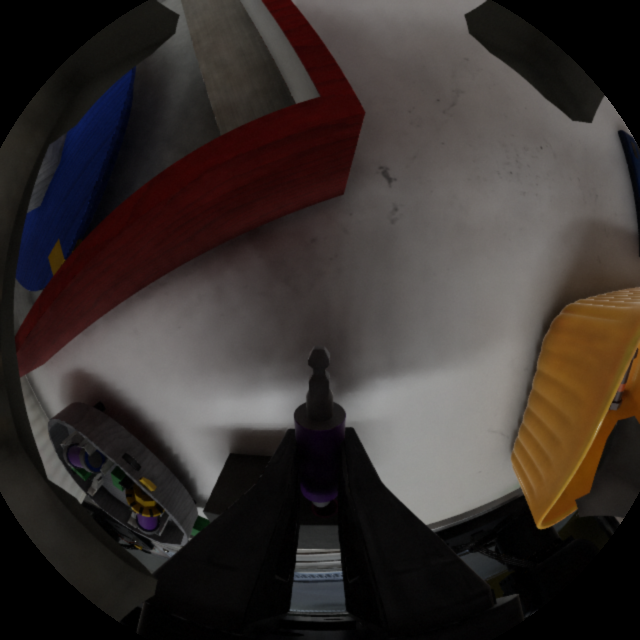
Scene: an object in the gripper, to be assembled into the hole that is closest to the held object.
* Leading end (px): (321, 502)
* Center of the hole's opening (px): (325, 506)
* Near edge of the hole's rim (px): (326, 516)
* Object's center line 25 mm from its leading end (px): (320, 472)
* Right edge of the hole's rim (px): (337, 505)
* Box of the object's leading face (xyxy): [313, 496, 328, 508]
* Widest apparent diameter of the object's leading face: 16 px
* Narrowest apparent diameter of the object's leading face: 12 px
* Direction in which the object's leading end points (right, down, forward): [0.01, 0.96, 0.28]
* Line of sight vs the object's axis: 32°
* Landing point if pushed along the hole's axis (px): (321, 507)
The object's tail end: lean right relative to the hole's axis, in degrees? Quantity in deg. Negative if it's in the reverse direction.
3
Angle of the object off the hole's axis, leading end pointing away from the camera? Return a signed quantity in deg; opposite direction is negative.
1
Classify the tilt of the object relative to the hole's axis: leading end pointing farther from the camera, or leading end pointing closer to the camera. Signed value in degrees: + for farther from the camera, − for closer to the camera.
1
